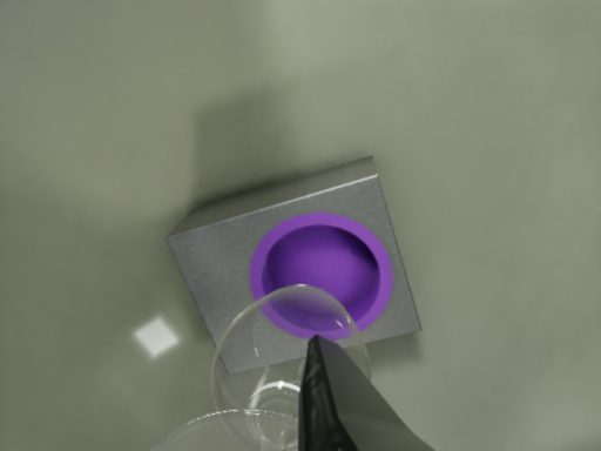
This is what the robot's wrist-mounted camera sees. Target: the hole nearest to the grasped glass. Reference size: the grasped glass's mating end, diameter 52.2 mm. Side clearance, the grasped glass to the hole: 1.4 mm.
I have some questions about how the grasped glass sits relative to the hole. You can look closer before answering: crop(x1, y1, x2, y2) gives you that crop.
crop(150, 121, 480, 451)
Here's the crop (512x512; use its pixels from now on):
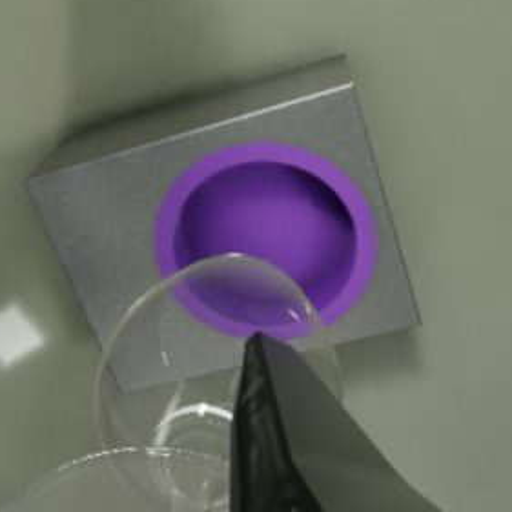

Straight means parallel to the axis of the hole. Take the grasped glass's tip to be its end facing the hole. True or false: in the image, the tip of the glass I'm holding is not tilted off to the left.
True

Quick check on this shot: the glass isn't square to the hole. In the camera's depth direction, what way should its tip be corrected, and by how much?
Toward the camera, 14.2°

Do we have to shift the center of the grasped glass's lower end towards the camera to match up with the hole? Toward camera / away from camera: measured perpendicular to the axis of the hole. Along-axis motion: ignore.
yes

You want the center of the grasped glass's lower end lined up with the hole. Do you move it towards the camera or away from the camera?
towards

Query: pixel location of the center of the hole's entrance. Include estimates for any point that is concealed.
(263, 247)

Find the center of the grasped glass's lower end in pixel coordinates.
(234, 330)

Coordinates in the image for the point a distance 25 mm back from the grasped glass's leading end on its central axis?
(227, 362)

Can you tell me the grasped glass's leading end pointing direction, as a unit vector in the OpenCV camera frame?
[0.08, -0.11, 0.99]

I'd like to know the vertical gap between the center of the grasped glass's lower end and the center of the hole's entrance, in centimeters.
0.94

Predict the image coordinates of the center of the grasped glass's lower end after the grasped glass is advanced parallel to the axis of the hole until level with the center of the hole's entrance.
(237, 312)

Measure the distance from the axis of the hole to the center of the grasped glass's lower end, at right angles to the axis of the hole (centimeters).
2.45
